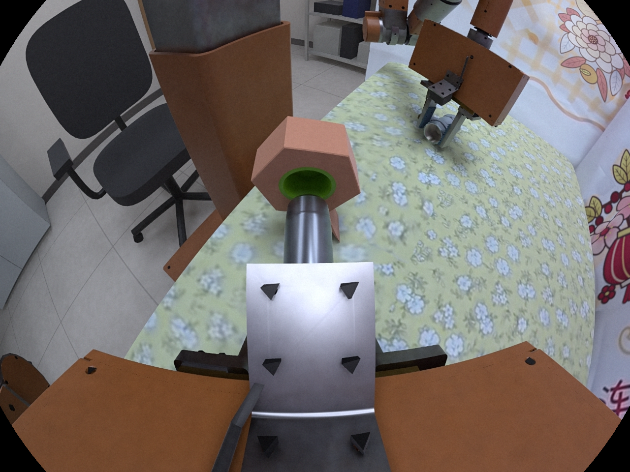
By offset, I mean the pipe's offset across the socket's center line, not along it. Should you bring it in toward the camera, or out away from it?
In toward the camera
